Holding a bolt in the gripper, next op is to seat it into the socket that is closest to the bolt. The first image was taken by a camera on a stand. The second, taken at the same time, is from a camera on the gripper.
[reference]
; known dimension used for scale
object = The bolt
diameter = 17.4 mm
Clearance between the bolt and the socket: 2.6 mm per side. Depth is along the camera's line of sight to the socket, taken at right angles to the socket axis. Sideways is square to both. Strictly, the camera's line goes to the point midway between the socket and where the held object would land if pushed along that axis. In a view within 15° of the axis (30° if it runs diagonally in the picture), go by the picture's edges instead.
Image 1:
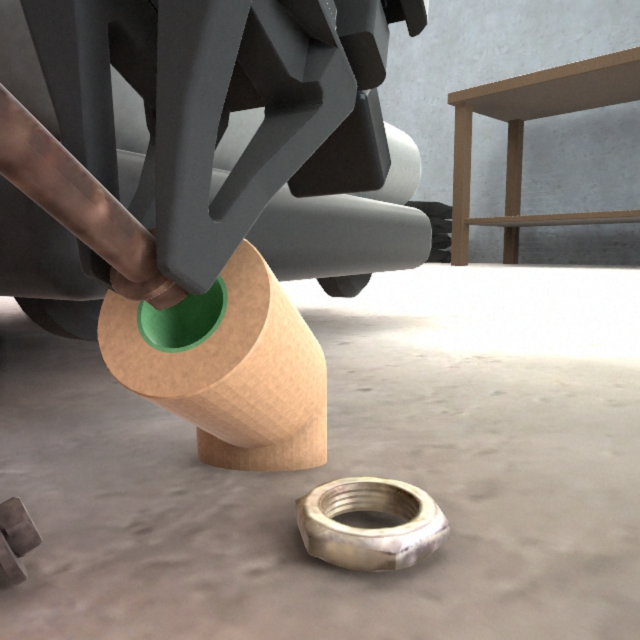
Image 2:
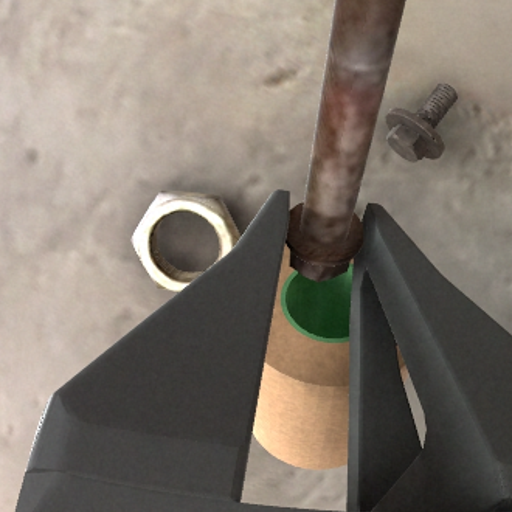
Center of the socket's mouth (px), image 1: (181, 306)
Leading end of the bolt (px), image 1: (169, 284)
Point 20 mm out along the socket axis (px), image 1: (140, 268)
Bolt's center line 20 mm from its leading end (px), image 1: (116, 235)
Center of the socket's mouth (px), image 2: (332, 298)
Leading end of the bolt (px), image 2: (318, 258)
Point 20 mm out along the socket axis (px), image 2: (339, 244)
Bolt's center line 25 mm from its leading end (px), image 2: (335, 176)
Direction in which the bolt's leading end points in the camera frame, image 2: [-0.10, 0.63, 0.77]
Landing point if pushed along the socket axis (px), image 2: (314, 295)
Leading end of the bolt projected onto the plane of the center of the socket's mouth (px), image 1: (196, 309)
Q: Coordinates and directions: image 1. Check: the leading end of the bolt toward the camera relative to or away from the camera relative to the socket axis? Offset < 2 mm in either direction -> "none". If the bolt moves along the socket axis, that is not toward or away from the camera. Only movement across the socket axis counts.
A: Toward
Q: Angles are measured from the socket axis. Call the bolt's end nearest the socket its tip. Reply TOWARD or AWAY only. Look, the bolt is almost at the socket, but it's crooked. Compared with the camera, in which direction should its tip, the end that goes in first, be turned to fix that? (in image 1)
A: AWAY
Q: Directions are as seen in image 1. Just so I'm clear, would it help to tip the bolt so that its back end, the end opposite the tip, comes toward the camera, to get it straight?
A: Yes
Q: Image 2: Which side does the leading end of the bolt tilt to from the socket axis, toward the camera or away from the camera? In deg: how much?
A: Away, 1°
